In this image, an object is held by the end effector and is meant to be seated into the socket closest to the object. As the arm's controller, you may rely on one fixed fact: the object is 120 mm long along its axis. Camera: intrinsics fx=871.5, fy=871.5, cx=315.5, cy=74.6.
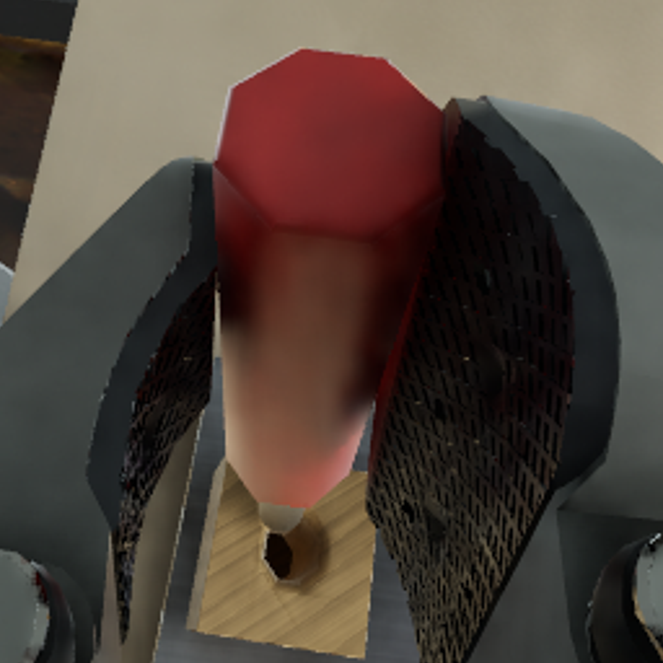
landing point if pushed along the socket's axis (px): (279, 508)
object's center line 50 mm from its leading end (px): (293, 420)
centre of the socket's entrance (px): (294, 548)

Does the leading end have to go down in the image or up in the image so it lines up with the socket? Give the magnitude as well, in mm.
down, 7 mm
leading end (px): (280, 507)

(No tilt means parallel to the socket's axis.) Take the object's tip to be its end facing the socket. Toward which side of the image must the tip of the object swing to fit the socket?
Left

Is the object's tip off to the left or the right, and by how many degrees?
The right, 6.6°

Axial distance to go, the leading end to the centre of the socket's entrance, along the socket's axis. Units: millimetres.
Can't tell exactly when looking along the axis: probably 0 to 8 mm. A side view would settle it.
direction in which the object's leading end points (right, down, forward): [-0.07, 0.63, 0.77]

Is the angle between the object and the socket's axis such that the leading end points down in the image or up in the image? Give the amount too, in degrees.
down, 7.3°

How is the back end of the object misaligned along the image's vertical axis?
Tilted up
